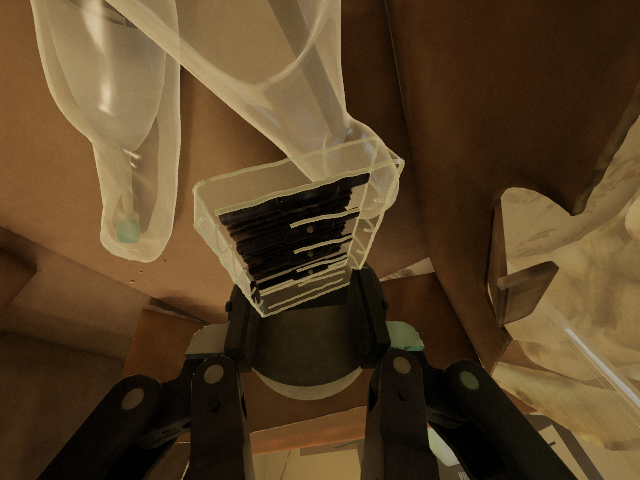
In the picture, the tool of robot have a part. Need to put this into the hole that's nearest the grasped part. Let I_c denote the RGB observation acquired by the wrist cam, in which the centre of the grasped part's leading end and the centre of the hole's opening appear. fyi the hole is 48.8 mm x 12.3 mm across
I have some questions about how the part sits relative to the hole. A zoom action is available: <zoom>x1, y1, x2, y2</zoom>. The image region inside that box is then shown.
<zoom>130, 90, 400, 360</zoom>
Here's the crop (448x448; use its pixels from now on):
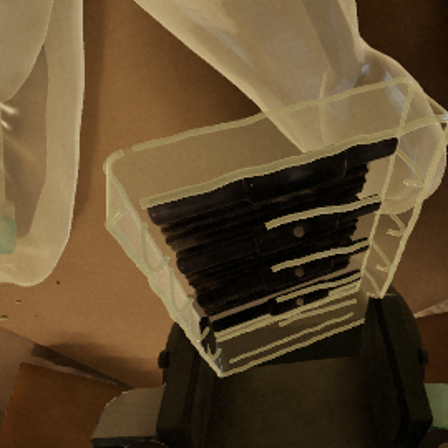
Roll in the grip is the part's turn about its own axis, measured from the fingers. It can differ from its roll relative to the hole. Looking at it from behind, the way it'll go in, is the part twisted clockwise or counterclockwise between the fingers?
counterclockwise
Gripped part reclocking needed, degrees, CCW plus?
-20°
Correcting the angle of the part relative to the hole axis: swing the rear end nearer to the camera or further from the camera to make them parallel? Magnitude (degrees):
10° further
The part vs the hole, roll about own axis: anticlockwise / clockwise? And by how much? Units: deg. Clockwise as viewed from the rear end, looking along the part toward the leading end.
16° anticlockwise
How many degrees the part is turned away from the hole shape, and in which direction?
16° counterclockwise
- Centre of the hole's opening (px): (294, 343)
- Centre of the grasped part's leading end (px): (294, 331)
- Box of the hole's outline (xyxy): [212, 317, 377, 371]
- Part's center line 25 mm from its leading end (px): (292, 296)
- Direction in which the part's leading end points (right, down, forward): [-0.03, 0.51, 0.86]
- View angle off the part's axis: 19°
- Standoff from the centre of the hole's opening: 7 mm
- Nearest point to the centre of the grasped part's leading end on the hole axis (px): (293, 331)
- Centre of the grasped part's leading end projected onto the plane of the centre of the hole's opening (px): (295, 343)
